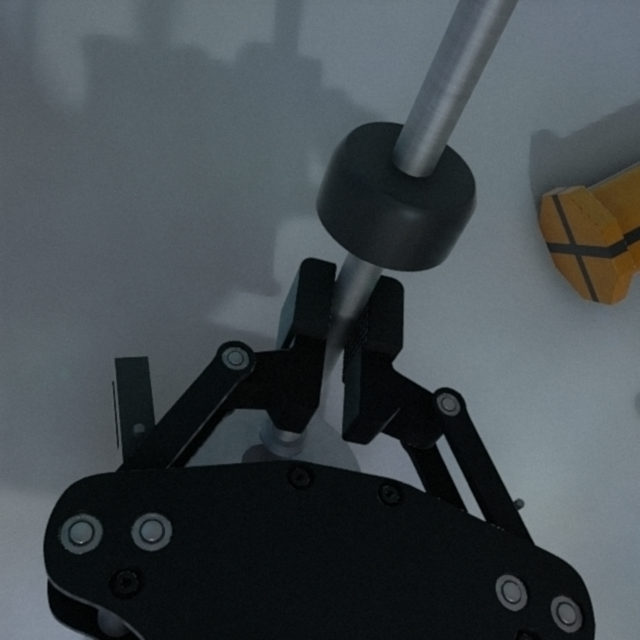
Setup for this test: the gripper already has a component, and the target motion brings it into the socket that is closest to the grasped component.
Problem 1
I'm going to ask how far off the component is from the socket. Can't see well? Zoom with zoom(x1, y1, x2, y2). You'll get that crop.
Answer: zoom(230, 400, 350, 520)
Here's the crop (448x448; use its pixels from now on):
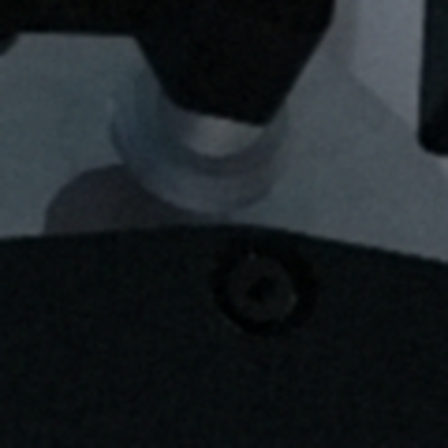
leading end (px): (197, 136)
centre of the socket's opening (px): (146, 246)
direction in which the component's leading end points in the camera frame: [-0.28, 0.64, 0.71]
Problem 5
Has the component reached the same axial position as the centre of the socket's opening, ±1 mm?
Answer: no
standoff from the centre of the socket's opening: 12.2 mm
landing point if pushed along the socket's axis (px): (153, 241)
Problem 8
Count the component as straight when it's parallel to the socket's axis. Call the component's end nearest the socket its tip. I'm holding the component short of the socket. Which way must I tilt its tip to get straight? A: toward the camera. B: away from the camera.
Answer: A
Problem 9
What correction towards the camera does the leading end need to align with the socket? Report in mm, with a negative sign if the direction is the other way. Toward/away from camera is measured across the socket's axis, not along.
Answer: 0.8
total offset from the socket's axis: 0.8 mm
